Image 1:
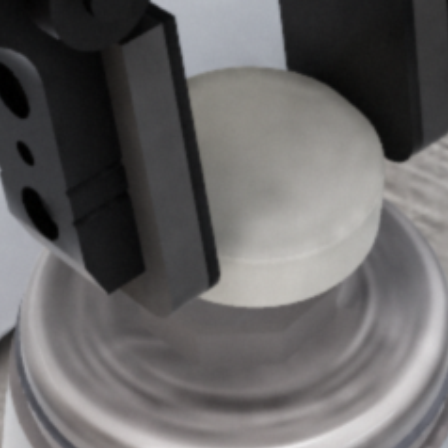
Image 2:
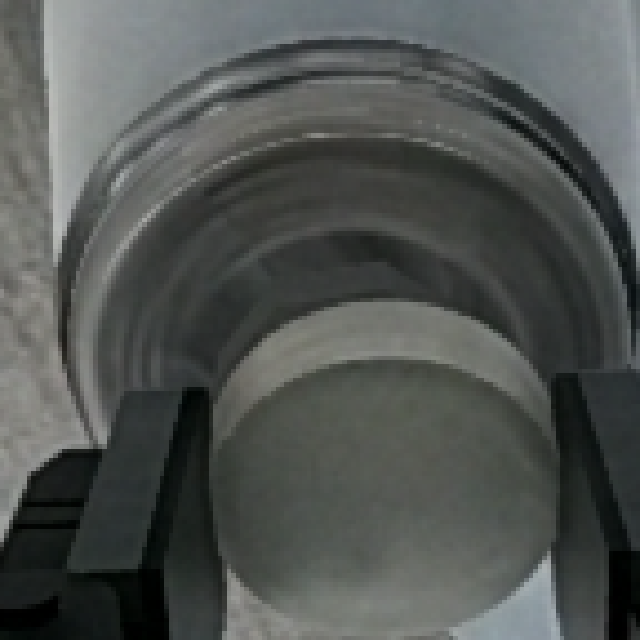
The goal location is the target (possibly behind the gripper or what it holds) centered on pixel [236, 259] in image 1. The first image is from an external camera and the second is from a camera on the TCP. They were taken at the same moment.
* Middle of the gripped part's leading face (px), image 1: (251, 204)
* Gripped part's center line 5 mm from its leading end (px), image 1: (252, 176)
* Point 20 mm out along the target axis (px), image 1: (234, 136)
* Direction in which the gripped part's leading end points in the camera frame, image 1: [-0.05, 0.71, 0.70]
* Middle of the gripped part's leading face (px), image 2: (383, 450)
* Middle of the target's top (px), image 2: (351, 413)
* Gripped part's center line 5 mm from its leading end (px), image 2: (384, 485)
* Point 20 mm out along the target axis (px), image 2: (354, 539)
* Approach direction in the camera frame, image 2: [-0.03, -0.61, 0.79]
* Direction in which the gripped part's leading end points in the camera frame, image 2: [-0.03, -0.67, 0.74]
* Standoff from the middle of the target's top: 0.72 cm
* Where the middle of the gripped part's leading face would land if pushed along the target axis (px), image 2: (380, 407)
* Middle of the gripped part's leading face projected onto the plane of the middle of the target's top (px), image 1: (251, 247)
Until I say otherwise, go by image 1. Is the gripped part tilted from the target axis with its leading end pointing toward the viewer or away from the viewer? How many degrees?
4 degrees away
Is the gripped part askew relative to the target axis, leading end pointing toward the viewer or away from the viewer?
Away
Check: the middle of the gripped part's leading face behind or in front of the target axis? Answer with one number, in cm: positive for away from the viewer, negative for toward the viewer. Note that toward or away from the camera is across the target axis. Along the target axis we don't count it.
0.20
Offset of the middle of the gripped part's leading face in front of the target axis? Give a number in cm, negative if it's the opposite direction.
-0.20
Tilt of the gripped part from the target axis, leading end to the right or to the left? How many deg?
3 degrees left
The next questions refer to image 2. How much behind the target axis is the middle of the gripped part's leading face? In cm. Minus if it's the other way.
-0.04
